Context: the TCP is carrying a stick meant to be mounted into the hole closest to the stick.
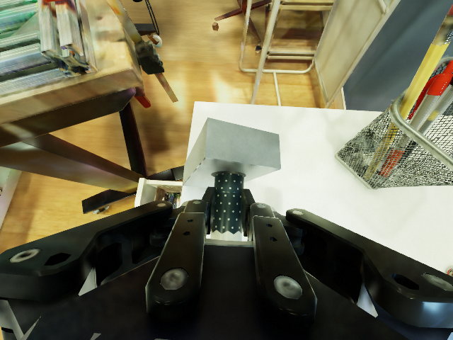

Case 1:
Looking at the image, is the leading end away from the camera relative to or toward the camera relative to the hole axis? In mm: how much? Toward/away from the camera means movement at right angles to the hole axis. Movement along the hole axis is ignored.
Unclear from this view: somewhere between 14 mm toward and 3 mm away. I'd look again from closer, or from another side.
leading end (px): (229, 176)
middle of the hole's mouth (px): (228, 175)
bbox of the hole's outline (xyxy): [211, 170, 246, 179]
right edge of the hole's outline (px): (246, 175)
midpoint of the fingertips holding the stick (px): (228, 200)
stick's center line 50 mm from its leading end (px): (227, 236)
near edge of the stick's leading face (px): (229, 173)
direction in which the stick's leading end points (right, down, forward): [0.04, -0.97, 0.24]
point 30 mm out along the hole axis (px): (227, 209)
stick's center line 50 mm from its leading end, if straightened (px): (227, 236)
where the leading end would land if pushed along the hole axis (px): (229, 175)
